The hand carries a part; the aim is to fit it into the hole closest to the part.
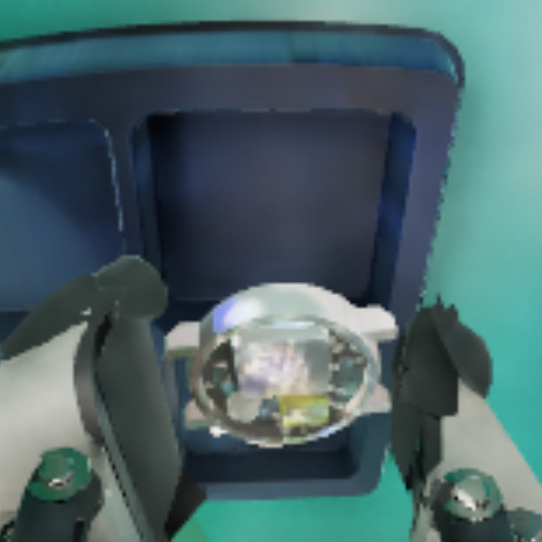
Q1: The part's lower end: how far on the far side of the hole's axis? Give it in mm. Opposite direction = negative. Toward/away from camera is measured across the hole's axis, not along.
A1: +4.9

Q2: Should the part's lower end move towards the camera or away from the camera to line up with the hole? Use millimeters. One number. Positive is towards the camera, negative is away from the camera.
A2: +4.9
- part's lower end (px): [281, 350]
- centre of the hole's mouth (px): [272, 232]
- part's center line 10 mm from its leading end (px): [284, 387]
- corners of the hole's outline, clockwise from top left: [129, 114], [417, 114], [383, 330], [156, 336]
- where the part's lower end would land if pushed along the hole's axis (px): [272, 249]
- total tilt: 1°
